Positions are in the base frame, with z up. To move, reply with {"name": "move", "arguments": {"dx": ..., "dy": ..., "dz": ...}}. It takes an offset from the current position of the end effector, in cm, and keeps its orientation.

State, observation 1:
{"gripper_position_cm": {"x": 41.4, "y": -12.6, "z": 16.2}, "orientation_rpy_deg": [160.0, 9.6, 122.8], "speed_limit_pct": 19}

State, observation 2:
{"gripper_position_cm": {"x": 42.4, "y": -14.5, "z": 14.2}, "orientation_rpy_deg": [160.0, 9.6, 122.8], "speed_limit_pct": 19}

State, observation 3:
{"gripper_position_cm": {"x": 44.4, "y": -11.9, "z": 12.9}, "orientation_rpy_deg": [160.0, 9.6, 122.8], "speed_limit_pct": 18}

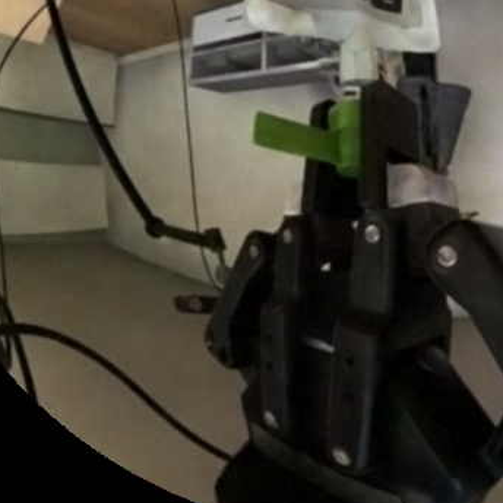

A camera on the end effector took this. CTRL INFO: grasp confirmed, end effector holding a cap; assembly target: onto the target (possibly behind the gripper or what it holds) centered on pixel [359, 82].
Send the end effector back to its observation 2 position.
{"name": "move", "arguments": {"dx": -2.0, "dy": -2.6, "dz": 1.3}}

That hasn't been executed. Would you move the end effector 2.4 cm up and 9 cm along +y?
{"name": "move", "arguments": {"dx": 0.0, "dy": 9.0, "dz": 2.4}}
